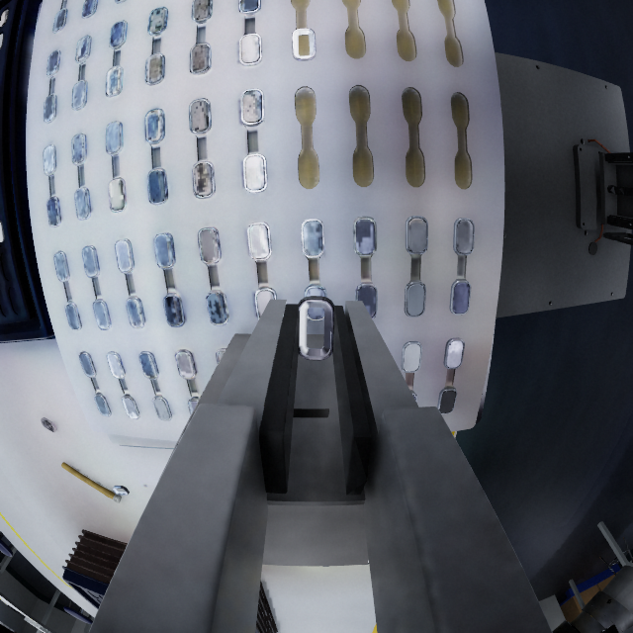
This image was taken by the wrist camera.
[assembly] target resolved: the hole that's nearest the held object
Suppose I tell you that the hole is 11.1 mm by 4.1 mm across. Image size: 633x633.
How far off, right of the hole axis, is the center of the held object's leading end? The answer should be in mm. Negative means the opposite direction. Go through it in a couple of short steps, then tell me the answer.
Leading end at (314, 360), hole at (309, 413)
Gap along the axis ≈ 16.4 mm
Pushed straight in, it lands at (314, 413)
Its miss has a component of 5.8 px right
Scale that way ≈ 3.7 px/mm
Offset = 5.8 / 3.7 = 1.6 mm
So: 1.6
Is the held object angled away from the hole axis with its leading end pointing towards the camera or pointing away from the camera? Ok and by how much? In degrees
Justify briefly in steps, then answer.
If it were straight, the held object would be seen about 62° from end-on
It's seen about 71° from end-on
Its tail end leans 71 - 62 = 9° away from the camera, so its leading end points towards the camera
So: towards, 9 degrees
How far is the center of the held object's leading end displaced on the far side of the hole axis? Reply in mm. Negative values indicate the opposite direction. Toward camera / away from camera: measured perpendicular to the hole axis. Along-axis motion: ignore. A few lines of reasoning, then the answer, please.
Leading end at (314, 360), hole at (309, 413)
Gap along the axis ≈ 16.4 mm
Pushed straight in, it lands at (314, 413)
Its miss has a component of 0.1 px towards the camera
Scale that way ≈ 2.2 px/mm
Offset = 0.1 / 2.2 = 0.0 mm
So: 0.0
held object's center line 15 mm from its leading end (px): (316, 299)
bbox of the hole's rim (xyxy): [288, 408, 329, 417]
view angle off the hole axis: 53 degrees
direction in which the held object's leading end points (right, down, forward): [-0.02, 0.98, 0.19]
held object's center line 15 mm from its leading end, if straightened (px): (314, 302)
